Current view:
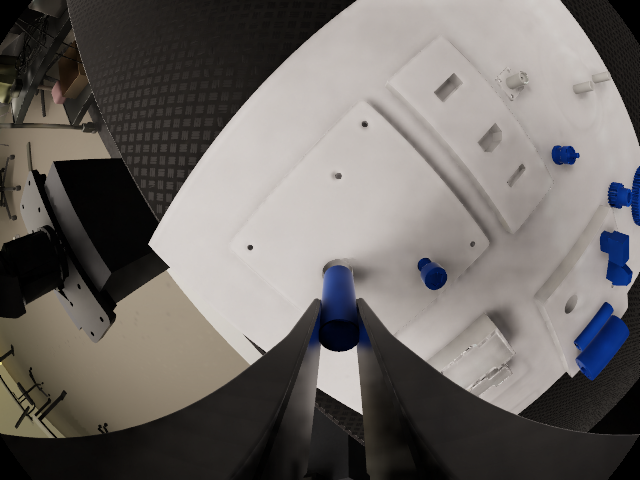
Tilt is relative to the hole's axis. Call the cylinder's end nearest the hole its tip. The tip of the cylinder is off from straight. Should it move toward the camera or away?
away

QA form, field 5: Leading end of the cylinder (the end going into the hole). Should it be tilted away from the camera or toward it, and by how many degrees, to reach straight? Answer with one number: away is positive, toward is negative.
3°

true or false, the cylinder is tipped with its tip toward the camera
true
